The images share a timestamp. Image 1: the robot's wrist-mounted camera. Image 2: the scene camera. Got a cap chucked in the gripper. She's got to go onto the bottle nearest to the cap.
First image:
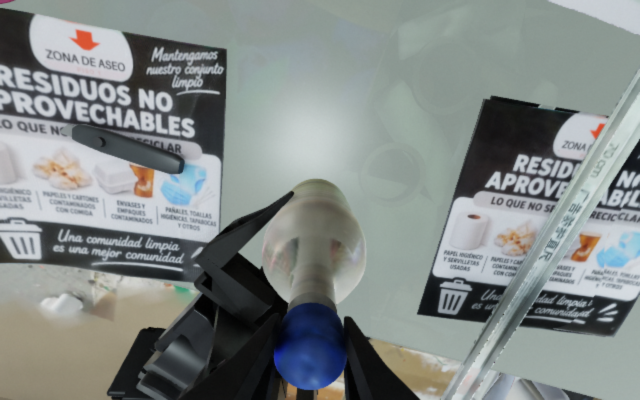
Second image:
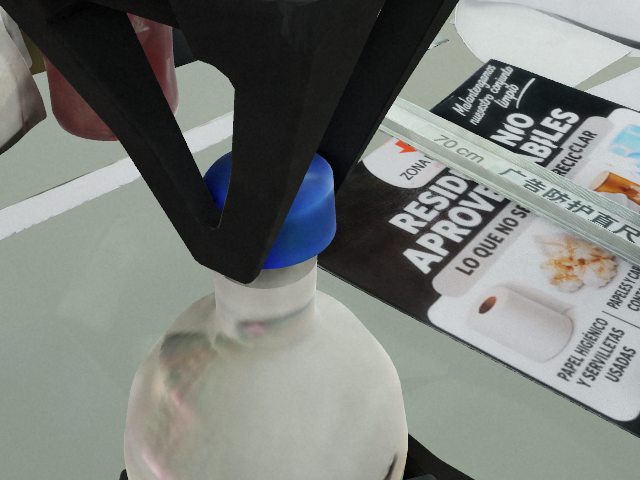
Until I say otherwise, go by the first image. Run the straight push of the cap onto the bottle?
No. Swing the cap's rear end 5.9° away from the viewer, pivoting on its leading end. Shift the cap 2.2 mm toward the viewer. Then slide it straight on.
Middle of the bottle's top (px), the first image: (312, 313)
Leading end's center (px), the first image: (311, 331)
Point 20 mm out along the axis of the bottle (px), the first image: (310, 353)
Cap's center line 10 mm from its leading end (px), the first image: (310, 350)
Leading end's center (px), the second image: (273, 229)
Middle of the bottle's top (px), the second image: (265, 253)
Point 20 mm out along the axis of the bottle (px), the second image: (263, 181)
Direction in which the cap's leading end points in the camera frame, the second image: [0.06, 0.80, 0.59]
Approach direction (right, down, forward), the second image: [-0.03, 0.78, 0.62]
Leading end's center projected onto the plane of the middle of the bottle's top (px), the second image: (273, 256)
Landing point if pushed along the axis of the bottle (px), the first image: (312, 317)
